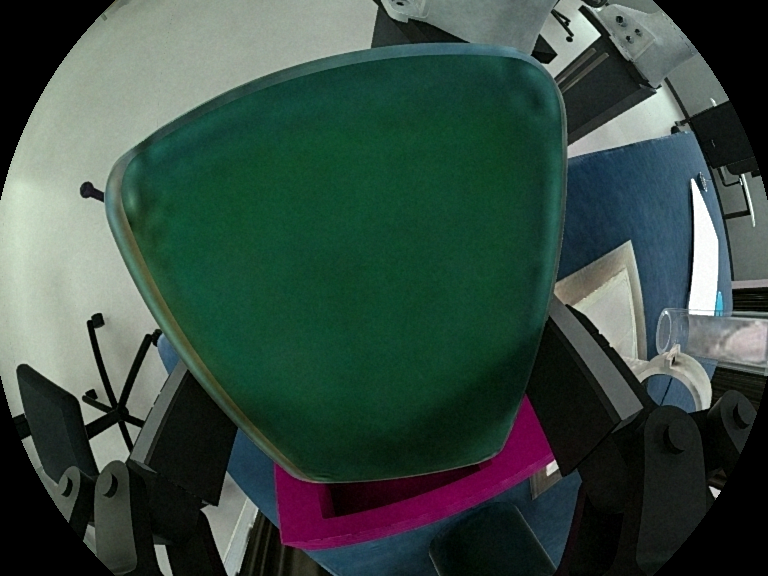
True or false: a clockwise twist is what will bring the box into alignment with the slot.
False
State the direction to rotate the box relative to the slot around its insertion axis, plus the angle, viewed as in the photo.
counterclockwise, 12°
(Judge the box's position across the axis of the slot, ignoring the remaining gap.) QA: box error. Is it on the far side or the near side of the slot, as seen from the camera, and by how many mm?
Far side, 2.2 mm
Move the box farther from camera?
No
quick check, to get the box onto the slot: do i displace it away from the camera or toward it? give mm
toward the camera, 2.2 mm
